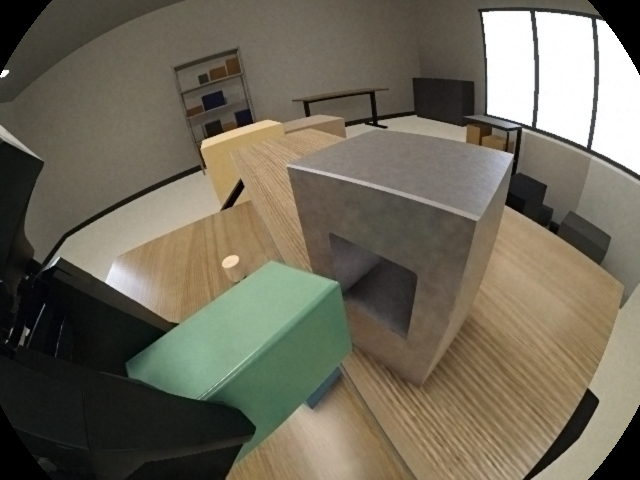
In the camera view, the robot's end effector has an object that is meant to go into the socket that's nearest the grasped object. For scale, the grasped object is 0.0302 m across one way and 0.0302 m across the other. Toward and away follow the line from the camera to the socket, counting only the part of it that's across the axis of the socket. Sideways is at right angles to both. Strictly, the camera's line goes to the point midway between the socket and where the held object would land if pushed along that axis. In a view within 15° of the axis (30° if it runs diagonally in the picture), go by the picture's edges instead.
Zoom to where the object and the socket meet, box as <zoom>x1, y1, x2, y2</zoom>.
<zoom>120, 150, 450, 480</zoom>
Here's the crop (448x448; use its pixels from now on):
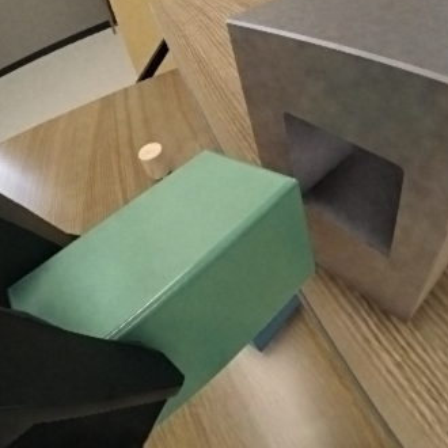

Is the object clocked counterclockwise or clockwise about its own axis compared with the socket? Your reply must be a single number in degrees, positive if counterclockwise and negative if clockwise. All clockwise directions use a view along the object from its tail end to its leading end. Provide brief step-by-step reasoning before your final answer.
Across its leading end, its midline runs from (222, 190) to (310, 229)
Matched to the socket, that would run from (221, 185) to (311, 235)
So it's rolled about 8° counterclockwise
Answer: 8

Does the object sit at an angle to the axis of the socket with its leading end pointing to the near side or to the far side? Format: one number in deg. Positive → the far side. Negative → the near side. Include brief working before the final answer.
If it were straight, the object would be seen about 72° from end-on
It's seen about 63° from end-on
Its tail end leans 72 - 63 = 9° to the near side, so its leading end points to the far side
Answer: 9

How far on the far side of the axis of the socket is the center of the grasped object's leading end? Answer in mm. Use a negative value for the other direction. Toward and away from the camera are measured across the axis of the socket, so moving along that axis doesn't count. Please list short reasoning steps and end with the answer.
Leading end at (261, 208), socket at (338, 188)
Gap along the axis ≈ 14.3 mm
Pushed straight in, it lands at (301, 176)
Its miss has a component of 20.1 px to the far side
Scale that way ≈ 1.89 px/mm
Offset = 20.1 / 1.89 = 10.6 mm
Answer: 10.6

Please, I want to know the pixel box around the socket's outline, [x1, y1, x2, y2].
[281, 109, 404, 258]

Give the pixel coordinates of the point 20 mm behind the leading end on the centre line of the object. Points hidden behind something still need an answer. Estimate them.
(203, 259)

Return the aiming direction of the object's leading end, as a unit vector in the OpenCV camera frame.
[0.64, -0.46, 0.61]

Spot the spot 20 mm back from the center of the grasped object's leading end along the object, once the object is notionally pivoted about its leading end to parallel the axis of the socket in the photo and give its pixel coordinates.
(198, 257)

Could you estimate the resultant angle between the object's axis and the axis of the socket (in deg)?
10
